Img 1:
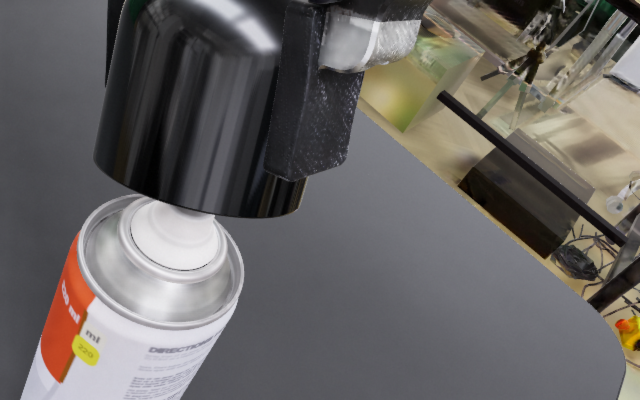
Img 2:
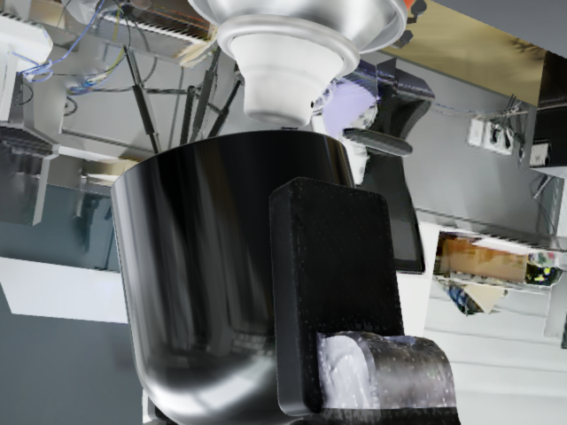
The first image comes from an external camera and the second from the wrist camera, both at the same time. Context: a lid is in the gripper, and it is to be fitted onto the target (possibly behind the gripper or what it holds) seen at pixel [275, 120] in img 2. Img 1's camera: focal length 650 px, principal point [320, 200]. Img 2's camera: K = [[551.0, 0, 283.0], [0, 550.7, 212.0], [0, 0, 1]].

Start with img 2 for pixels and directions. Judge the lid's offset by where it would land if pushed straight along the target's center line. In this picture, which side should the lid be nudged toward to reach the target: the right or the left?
It should be nudged toward the right.
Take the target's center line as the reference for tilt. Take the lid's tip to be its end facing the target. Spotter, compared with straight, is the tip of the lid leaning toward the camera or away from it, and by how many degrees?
Away from the camera, 14.2°
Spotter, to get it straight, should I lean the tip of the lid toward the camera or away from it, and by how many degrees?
Toward the camera, 14.2°
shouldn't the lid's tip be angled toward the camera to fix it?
yes
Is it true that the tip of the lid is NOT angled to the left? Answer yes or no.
no
